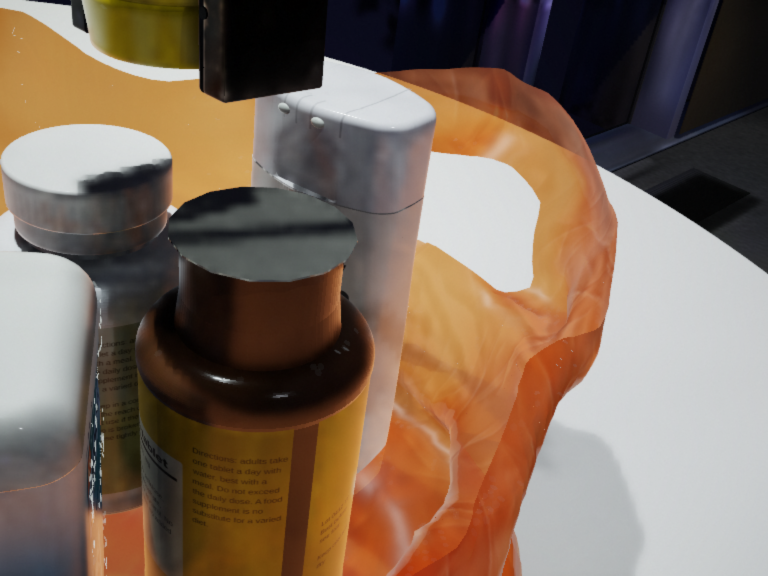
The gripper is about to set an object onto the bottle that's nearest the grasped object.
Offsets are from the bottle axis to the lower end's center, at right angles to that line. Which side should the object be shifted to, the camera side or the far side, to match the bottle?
The camera side, 14.5 mm.

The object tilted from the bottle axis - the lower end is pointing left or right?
right

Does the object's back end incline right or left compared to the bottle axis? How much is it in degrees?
left, 5°

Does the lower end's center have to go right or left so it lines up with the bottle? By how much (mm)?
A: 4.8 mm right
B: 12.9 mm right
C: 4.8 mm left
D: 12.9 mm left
B

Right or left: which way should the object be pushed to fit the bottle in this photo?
It should be pushed to the right.

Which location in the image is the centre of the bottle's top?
(263, 229)

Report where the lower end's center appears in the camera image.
(201, 32)

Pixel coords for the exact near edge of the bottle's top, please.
(265, 280)

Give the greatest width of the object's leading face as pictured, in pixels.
218 px

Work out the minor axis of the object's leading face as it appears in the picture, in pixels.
66 px

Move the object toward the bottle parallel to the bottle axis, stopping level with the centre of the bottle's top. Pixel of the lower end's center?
(199, 192)
